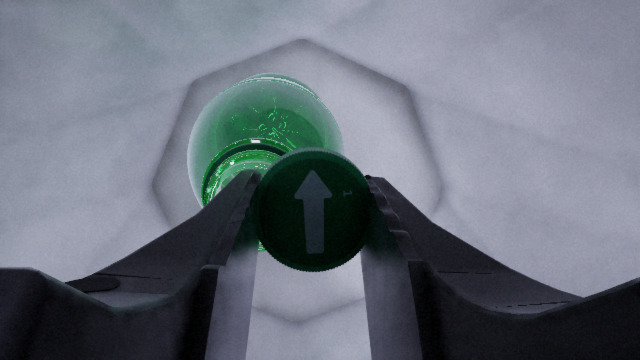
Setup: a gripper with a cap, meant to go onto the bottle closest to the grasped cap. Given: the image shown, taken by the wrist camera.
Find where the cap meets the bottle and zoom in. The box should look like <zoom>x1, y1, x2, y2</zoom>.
<zoom>140, 20, 470, 350</zoom>
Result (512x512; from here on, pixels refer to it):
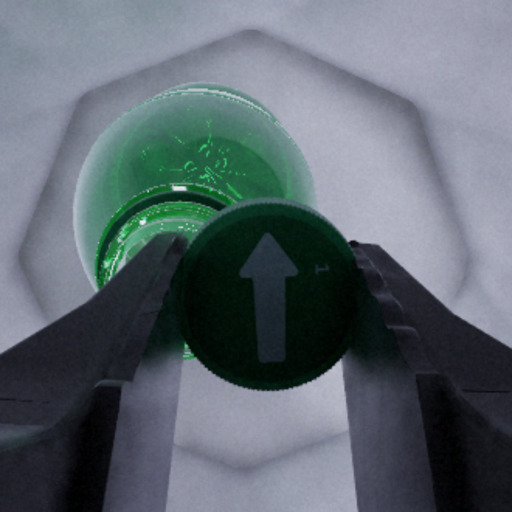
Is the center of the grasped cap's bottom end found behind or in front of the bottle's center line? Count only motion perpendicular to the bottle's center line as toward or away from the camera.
In front
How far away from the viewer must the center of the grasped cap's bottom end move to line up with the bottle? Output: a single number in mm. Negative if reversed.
3.1
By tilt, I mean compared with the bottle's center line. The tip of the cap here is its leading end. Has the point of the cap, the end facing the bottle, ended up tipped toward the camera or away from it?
Away from it
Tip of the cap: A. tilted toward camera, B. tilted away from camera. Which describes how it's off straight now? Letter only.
B
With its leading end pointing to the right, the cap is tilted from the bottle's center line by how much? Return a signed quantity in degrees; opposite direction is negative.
1.3
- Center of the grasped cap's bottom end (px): (268, 286)
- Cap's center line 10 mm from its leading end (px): (269, 296)
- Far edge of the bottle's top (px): (173, 361)
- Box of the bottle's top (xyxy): [103, 221, 249, 361]
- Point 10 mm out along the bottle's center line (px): (172, 309)
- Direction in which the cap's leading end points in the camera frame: [-0.03, -0.11, 0.99]
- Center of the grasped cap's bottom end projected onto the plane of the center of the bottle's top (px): (267, 280)
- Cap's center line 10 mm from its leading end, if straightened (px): (270, 303)
